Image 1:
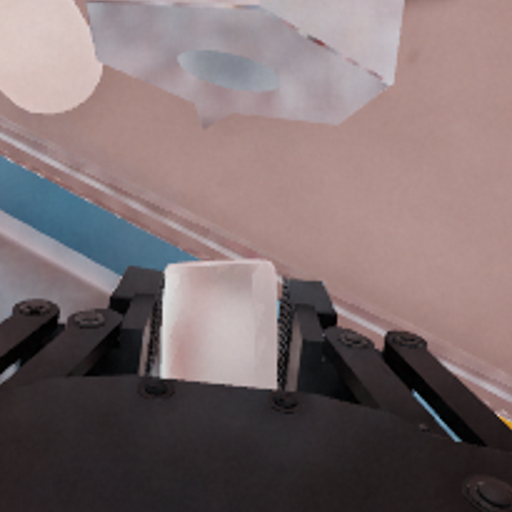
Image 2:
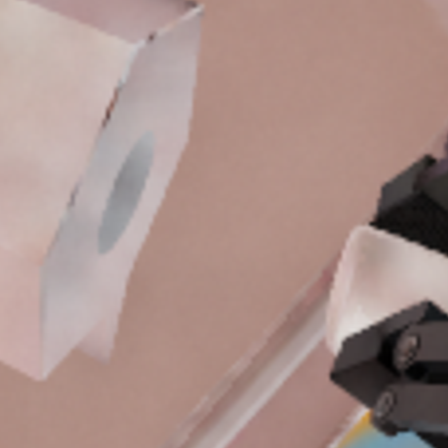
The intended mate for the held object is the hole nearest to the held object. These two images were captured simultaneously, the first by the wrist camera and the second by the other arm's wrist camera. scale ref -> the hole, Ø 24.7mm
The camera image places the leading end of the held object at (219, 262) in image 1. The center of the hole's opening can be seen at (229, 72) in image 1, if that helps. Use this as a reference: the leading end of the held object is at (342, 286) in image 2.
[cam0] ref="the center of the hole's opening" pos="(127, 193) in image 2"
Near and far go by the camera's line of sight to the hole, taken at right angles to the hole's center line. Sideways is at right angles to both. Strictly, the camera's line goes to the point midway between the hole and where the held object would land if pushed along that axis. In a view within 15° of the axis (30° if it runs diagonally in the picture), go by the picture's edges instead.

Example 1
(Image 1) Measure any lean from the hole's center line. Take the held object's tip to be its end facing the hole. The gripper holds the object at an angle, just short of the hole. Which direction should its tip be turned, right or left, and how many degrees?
Right, 14.3 degrees
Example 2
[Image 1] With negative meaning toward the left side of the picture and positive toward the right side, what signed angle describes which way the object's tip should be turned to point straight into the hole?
+14.3°
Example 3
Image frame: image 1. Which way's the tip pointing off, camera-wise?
Toward the camera.
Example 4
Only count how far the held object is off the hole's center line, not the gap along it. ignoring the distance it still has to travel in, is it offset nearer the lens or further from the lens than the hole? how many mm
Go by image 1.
further from the lens, 5.8 mm
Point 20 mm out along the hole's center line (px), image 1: (208, 156)
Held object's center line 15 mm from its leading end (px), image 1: (219, 341)
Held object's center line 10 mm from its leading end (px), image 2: (393, 306)
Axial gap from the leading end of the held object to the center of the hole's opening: 40.3 mm
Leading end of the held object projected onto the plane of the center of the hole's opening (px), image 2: (144, 179)
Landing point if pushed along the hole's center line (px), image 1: (259, 87)
